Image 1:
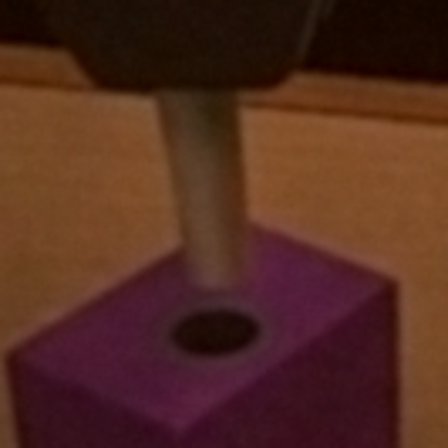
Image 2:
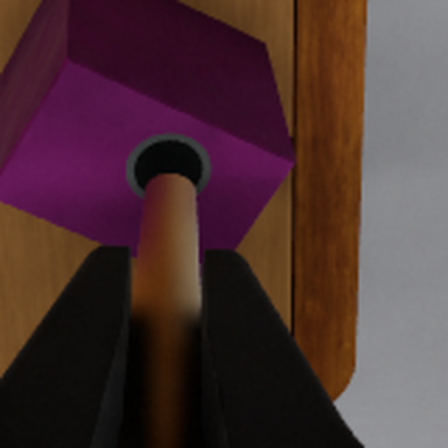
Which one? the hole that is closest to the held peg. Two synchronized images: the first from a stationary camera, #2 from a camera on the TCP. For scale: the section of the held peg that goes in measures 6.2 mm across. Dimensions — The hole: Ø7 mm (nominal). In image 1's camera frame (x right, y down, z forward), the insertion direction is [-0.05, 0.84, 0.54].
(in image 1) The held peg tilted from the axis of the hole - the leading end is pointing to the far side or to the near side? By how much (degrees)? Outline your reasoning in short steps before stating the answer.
If it were straight, the held peg would be seen about 58° from end-on
It's seen about 64° from end-on
Its back end leans 64 - 58 = 6° to the far side, so its leading end points to the near side
=> Near side, 6 deg
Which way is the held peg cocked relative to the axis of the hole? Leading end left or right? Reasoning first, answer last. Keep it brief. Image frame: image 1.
Leading end at (220, 272)
10 mm back along its center line: (204, 151)
If it were straight, that would be at (212, 156)
The difference has a component of 7.3 px left
At about 13.81 px/mm, that's 7.3 / 13.81 = 0.5 mm
Its back end leans asin(0.5 / 10) = 3° that way, so its leading end points right
=> Right
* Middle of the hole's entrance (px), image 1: (215, 332)
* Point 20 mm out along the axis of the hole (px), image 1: (197, 101)
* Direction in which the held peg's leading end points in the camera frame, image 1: [0.02, 0.88, 0.48]
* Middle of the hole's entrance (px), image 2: (168, 169)
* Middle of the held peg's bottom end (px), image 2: (170, 194)
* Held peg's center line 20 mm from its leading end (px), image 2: (164, 342)
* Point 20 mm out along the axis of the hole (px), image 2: (180, 294)
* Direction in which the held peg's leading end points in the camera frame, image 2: [0.02, -0.49, 0.87]
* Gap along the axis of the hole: 5.5 mm
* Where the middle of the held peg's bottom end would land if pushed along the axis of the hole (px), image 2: (167, 163)
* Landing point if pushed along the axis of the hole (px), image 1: (225, 332)
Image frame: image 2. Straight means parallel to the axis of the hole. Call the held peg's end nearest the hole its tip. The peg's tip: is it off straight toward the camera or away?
Toward, by 4°.
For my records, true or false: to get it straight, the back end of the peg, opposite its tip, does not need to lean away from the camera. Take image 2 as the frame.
True
